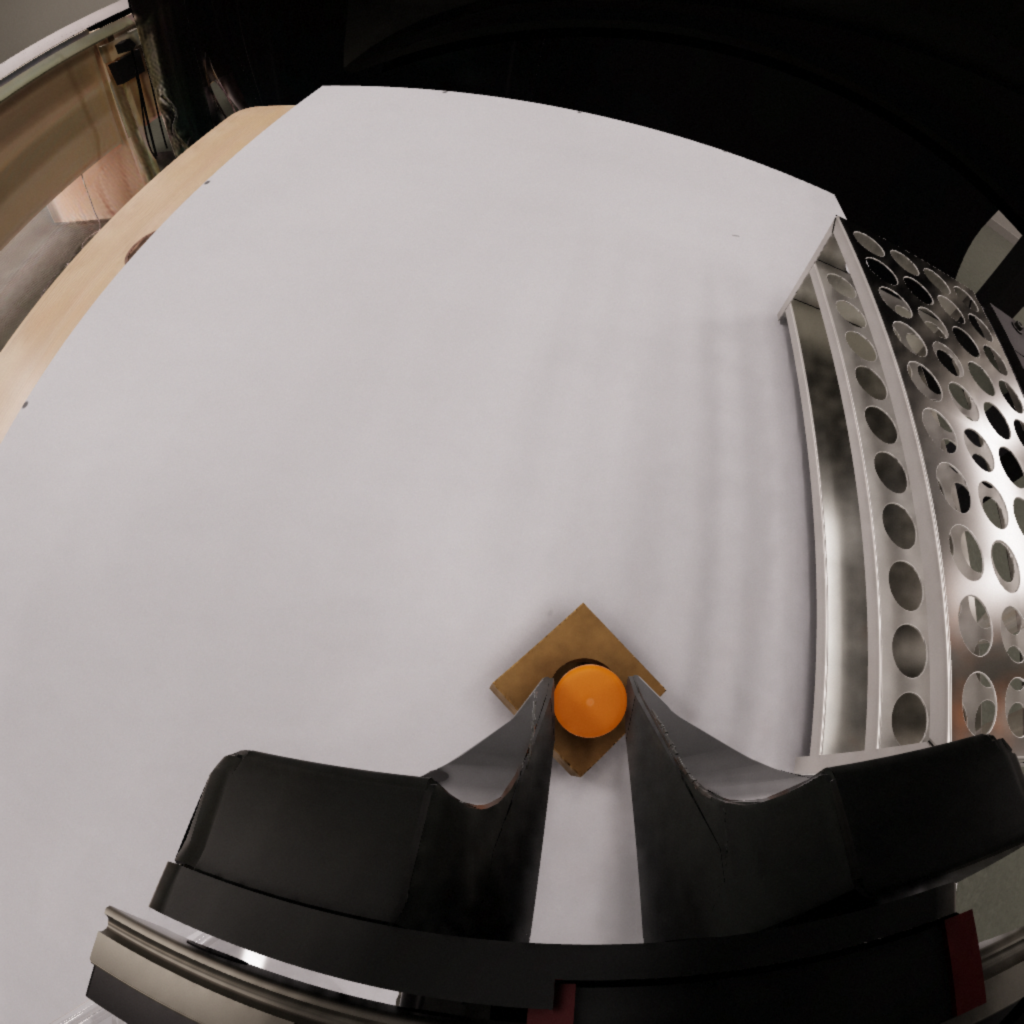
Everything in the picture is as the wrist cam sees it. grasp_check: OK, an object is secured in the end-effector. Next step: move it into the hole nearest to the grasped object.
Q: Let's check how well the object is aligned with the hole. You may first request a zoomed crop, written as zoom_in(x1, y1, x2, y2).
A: zoom_in(500, 630, 670, 800)
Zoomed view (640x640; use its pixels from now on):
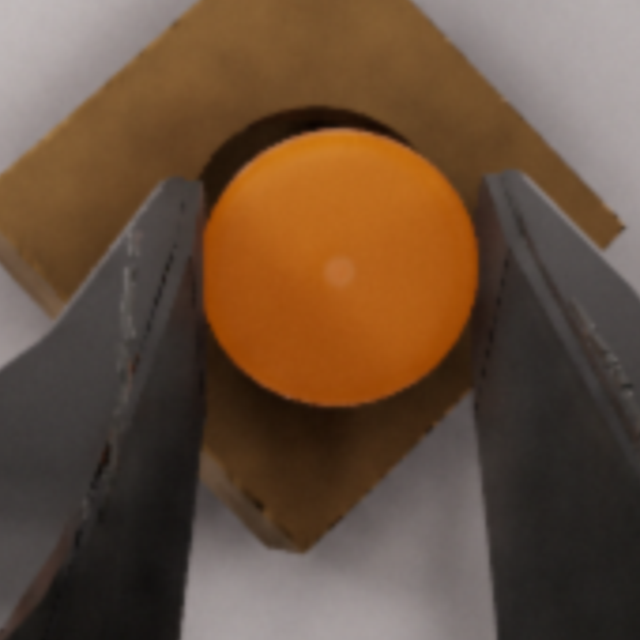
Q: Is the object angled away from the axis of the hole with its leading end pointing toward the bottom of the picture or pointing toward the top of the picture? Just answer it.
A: Up
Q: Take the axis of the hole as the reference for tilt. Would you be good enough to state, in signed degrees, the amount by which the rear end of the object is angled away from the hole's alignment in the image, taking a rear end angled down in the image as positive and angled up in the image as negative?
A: +4°
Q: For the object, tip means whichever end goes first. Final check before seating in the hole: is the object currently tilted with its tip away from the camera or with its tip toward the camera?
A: It is tilted with its tip 16° away from the camera.
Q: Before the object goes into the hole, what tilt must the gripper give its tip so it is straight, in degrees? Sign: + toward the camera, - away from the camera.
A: +16°
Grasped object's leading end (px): [336, 260]
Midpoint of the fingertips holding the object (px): [338, 158]
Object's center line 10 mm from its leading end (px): [339, 270]
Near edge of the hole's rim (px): [191, 295]
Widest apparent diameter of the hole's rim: 277 px
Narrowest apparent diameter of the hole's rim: 272 px
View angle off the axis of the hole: 15°
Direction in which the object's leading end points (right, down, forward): [0.13, 0.27, 0.95]
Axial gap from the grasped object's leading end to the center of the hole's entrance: 4.5 mm
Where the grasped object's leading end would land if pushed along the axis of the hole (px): [323, 265]
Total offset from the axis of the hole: 1.8 mm
